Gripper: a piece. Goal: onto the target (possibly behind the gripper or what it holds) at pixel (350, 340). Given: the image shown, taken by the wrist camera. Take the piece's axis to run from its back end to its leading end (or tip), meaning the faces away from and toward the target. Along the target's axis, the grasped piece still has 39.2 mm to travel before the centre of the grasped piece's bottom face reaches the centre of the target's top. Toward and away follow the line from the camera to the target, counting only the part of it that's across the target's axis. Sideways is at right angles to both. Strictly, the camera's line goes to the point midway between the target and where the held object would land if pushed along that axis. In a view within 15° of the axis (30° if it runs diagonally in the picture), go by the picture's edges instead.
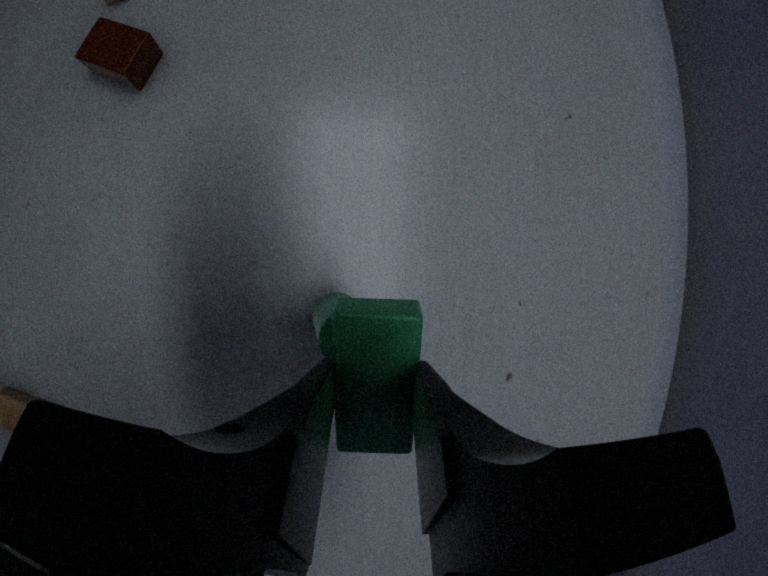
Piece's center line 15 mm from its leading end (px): [375, 391]
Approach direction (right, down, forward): [-0.23, -0.13, 0.97]
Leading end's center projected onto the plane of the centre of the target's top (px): [359, 343]
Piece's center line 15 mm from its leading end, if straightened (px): [385, 383]
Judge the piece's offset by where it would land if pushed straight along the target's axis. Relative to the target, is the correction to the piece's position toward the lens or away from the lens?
Toward the lens
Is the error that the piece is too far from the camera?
Yes
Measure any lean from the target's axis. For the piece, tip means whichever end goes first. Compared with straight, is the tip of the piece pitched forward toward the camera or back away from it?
The tip is pitched forward toward the camera.
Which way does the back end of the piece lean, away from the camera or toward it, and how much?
Away from the camera, 4 degrees.
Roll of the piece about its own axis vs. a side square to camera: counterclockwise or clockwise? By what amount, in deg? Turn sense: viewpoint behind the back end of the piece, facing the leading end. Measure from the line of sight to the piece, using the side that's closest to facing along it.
Counterclockwise, 1°
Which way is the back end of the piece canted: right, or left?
It's canted left.
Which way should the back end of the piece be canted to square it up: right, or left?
It should be canted right.
